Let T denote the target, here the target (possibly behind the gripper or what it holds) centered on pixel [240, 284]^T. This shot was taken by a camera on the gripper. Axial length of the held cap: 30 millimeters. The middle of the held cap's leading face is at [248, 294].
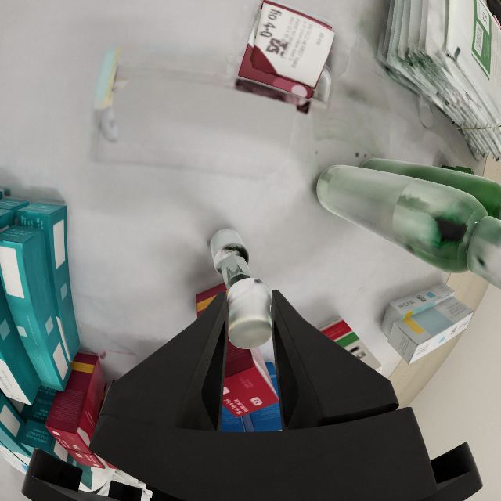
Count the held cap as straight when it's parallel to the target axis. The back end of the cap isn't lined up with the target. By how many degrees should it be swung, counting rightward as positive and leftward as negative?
+10.9°
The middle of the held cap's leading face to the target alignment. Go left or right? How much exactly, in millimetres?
Left, 1.8 mm
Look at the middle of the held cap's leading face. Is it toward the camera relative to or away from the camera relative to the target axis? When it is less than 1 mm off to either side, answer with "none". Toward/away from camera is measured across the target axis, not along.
Toward
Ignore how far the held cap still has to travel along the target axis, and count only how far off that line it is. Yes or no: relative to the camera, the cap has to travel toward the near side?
No
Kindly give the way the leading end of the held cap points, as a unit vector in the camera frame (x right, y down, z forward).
[-0.03, -0.40, 0.92]
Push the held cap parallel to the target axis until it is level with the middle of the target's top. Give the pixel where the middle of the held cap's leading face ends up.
[242, 279]
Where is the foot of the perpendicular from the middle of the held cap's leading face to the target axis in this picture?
[247, 301]
